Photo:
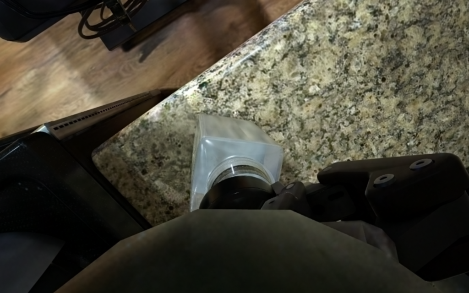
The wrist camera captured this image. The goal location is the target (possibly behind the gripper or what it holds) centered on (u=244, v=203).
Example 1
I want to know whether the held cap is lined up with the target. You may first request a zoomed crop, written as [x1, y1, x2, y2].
[170, 140, 310, 280]
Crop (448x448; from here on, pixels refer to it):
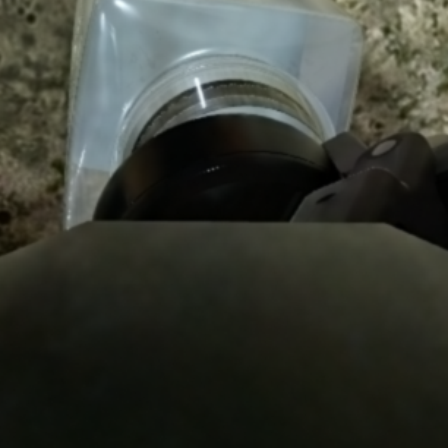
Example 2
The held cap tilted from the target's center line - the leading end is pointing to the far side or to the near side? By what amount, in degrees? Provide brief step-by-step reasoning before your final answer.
Leading end at (222, 230)
10 mm back along its center line: (232, 260)
If it were straight, that would be at (230, 257)
The difference has a component of 3.2 px to the far side
At about 4.41 px/mm, that's 3.2 / 4.41 = 0.7 mm
Its back end leans asin(0.7 / 10) = 4° that way, so its leading end points to the near side
Answer: Near side, 4°
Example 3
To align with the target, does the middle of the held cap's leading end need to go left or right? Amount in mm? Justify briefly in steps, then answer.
Leading end at (222, 230), target at (238, 202)
Gap along the axis ≈ 10.7 mm
Pushed straight on, it lands at (214, 205)
Its miss has a component of 24.0 px left
Scale that way ≈ 4.53 px/mm
Offset = 24.0 / 4.53 = 5.3 mm
Answer: Right, 5.3 mm
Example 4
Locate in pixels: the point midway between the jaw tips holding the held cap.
(232, 245)
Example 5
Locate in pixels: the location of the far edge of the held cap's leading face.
(256, 328)
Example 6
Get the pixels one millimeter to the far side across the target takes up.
4.0
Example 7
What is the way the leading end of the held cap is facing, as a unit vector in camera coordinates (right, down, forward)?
[-0.18, -0.33, 0.93]
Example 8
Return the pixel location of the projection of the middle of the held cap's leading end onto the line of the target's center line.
(248, 227)
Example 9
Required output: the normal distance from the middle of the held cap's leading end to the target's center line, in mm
5.5 mm
